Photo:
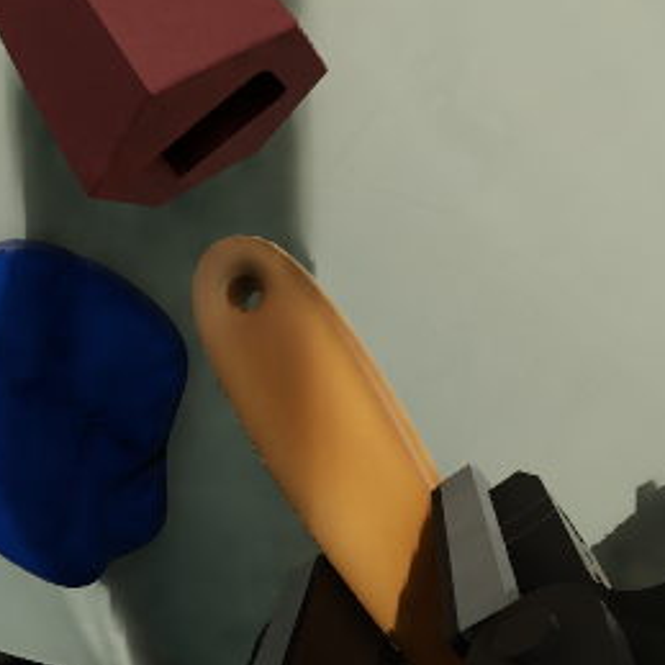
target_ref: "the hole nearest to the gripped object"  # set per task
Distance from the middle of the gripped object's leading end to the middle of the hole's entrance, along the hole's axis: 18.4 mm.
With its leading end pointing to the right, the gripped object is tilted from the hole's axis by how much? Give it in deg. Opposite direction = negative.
3
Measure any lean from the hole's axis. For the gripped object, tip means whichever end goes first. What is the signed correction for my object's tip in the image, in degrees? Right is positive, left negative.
-3°
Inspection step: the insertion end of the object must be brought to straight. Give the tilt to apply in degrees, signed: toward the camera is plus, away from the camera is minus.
18°
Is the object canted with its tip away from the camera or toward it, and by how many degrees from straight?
Tip away from the camera, 18°
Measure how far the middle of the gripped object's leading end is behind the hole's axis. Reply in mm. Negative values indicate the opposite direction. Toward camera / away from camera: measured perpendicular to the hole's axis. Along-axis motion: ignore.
1.3
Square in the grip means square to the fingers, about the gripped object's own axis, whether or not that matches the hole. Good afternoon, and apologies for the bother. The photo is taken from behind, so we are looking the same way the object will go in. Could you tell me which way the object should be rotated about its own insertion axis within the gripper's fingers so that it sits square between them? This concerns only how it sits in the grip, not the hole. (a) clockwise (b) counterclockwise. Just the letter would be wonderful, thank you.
b
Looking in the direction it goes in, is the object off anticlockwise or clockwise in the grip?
clockwise
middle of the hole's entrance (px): (217, 128)
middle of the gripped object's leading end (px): (222, 248)
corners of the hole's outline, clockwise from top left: (139, 171), (266, 66), (289, 90), (177, 181)
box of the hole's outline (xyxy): [139, 66, 289, 181]
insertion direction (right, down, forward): [-0.58, -0.80, 0.14]
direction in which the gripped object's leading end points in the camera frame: [-0.50, -0.74, 0.44]
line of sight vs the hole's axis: 68°
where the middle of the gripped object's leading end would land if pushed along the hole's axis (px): (167, 166)
